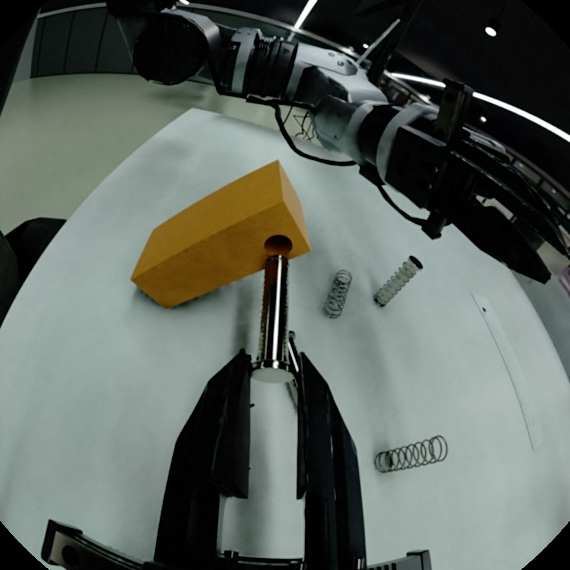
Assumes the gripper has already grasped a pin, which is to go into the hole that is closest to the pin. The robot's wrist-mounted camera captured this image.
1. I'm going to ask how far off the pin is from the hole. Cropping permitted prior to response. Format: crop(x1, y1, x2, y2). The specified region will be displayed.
crop(220, 220, 360, 360)
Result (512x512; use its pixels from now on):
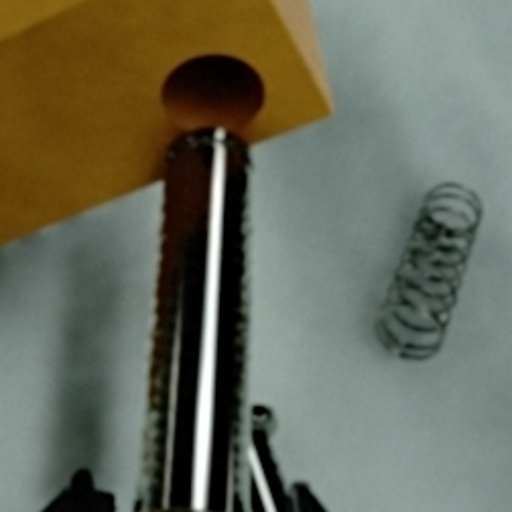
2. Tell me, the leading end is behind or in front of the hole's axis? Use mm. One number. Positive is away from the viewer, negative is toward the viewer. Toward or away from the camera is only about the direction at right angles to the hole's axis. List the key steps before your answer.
Leading end at [210, 157], hole at [213, 96]
Gap along the axis ≈ 2.7 mm
Pushed straight in, it lands at [209, 144]
Its miss has a component of 47.6 px away from the viewer
Scale that way ≈ 5.54 px/mm
Offset = 47.6 / 5.54 = 8.6 mm
=> 8.6
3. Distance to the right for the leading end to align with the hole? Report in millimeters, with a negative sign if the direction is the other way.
1.0
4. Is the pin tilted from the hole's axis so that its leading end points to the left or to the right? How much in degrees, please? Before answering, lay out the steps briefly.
Leading end at [210, 157]
50 mm back along its center line: [191, 498]
If it were straight, that would be at [232, 496]
The difference has a component of 41.3 px to the left
At about 9.69 px/mm, that's 41.3 / 9.69 = 4.3 mm
Its rear end leans asin(4.3 / 50) = 5° that way, so its leading end points to the right
=> 5° right
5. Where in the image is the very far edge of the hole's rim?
[215, 134]
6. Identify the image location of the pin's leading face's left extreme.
[166, 157]
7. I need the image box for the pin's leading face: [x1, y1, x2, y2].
[166, 124, 253, 187]
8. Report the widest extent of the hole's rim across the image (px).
105
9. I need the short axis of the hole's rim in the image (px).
80
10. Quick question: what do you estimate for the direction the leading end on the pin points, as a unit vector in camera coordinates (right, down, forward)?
[0.02, -0.76, 0.65]
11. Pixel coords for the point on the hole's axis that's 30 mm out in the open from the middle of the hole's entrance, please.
[225, 273]
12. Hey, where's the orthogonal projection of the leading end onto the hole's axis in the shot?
[213, 109]
